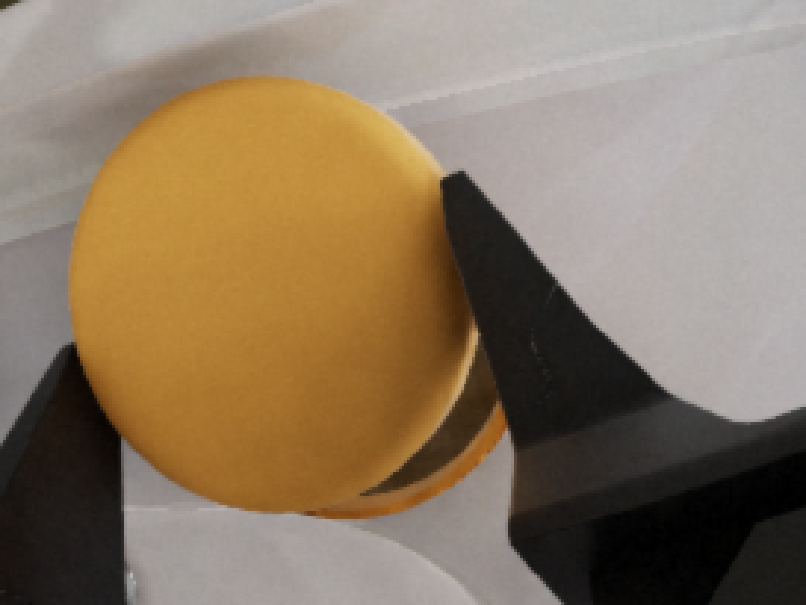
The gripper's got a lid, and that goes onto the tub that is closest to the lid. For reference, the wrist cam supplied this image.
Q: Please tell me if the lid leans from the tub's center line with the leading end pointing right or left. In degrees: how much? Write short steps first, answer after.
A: Leading end at (272, 293)
10 mm back along its center line: (247, 298)
If it were straight, that would be at (256, 294)
The difference has a component of 9.2 px left
At about 5.92 px/mm, that's 9.2 / 5.92 = 1.6 mm
Its tail end leans asin(1.6 / 10) = 9° that way, so its leading end points right
Answer: right, 9°
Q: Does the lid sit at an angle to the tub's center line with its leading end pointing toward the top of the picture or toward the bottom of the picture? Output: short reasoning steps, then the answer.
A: Leading end at (272, 293)
10 mm back along its center line: (247, 298)
If it were straight, that would be at (256, 294)
The difference has a component of 4.4 px toward the bottom of the picture
At about 6.17 px/mm, that's 4.4 / 6.17 = 0.7 mm
Its tail end leans asin(0.7 / 10) = 4° that way, so its leading end points toward the top of the picture
Answer: up
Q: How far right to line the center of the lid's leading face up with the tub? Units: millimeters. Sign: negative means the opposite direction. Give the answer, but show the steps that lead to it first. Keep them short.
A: Leading end at (272, 293), tub at (335, 338)
Gap along the axis ≈ 6.2 mm
Pushed straight on, it lands at (281, 293)
Its miss has a component of 54.3 px left
Scale that way ≈ 5.44 px/mm
Offset = 54.3 / 5.44 = 10.0 mm
Answer: 10.0
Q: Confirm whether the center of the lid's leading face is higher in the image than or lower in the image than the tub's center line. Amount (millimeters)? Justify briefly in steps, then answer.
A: Leading end at (272, 293), tub at (335, 338)
Gap along the axis ≈ 6.2 mm
Pushed straight on, it lands at (281, 293)
Its miss has a component of 44.1 px toward the top of the picture
Scale that way ≈ 5.57 px/mm
Offset = 44.1 / 5.57 = 7.9 mm
Answer: higher, 7.9 mm
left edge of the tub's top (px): (159, 334)
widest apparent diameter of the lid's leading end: 414 px
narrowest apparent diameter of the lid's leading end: 377 px
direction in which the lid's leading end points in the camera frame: [0.46, -0.14, 0.88]
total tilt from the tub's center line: 10°
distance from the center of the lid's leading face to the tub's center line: 12.7 mm
